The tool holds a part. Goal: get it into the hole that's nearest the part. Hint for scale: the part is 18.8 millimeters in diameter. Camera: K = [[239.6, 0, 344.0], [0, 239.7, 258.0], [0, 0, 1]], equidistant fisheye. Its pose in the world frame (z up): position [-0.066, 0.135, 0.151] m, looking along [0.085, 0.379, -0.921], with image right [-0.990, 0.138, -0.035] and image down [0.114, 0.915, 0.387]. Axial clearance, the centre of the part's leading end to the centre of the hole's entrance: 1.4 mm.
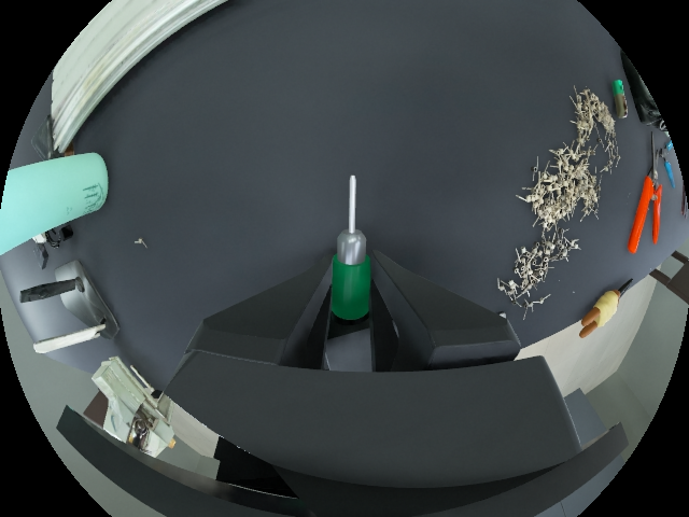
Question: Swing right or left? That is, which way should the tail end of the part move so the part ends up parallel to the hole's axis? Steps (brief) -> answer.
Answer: Leading end at (350, 308)
50 mm back along its center line: (352, 205)
If it were straight, that would be at (334, 205)
The difference has a component of 17.7 px right
At about 2.5 px/mm, that's 17.7 / 2.5 = 7.1 mm
Its tail end leans asin(7.1 / 50) = 8° that way, so its leading end points left
Answer: left
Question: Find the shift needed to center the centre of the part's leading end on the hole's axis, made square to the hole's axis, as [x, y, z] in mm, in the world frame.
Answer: [-0.4, 0.0, 1.7]
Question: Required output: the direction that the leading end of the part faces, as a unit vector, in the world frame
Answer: [0.15, 0.99, -0.05]
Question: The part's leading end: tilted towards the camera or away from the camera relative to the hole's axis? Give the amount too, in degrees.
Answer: away, 4°
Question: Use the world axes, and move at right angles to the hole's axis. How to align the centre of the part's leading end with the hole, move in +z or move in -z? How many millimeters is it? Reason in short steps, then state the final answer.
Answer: Move right ≈ 0.2 mm, along [-0.99, 0.00, -0.10]
Move away from the camera ≈ -1.7 mm, along [0.10, 0.00, -0.99]
z: 0.2 × -0.1 + -1.7 × -0.99 = 1.7 mm
Answer: +z, 1.7 mm
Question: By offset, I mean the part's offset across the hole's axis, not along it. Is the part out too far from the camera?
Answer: Yes
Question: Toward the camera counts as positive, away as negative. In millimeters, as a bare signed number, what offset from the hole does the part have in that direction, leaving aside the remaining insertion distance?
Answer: -1.7
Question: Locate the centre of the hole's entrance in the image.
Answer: (351, 312)
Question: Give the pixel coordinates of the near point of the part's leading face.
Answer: (351, 321)
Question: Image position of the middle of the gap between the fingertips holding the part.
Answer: (351, 264)
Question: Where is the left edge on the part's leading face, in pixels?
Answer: (330, 309)
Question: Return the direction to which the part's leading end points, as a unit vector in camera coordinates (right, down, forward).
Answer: [-0.01, 0.90, 0.43]
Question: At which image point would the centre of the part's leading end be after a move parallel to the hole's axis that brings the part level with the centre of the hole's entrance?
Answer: (350, 310)
